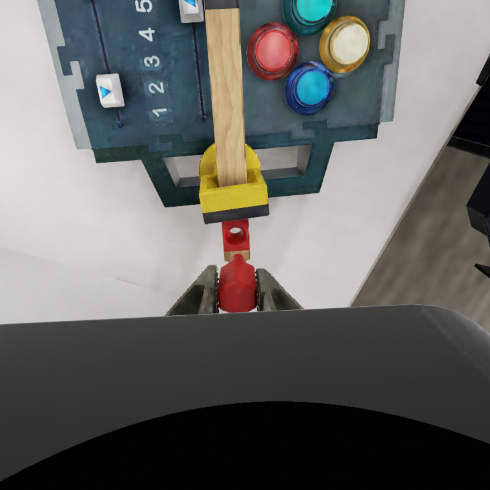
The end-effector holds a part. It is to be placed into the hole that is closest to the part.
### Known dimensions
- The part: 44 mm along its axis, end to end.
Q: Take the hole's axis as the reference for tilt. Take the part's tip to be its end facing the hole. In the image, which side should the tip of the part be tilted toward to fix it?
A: Left
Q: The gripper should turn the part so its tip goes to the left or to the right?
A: So the tip goes to the left.
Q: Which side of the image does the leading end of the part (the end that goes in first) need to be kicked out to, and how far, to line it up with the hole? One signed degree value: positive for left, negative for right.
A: 3.4°
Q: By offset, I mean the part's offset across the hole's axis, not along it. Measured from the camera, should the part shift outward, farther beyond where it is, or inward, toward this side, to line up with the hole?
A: Inward
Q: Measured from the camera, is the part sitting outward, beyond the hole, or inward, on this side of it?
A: Outward
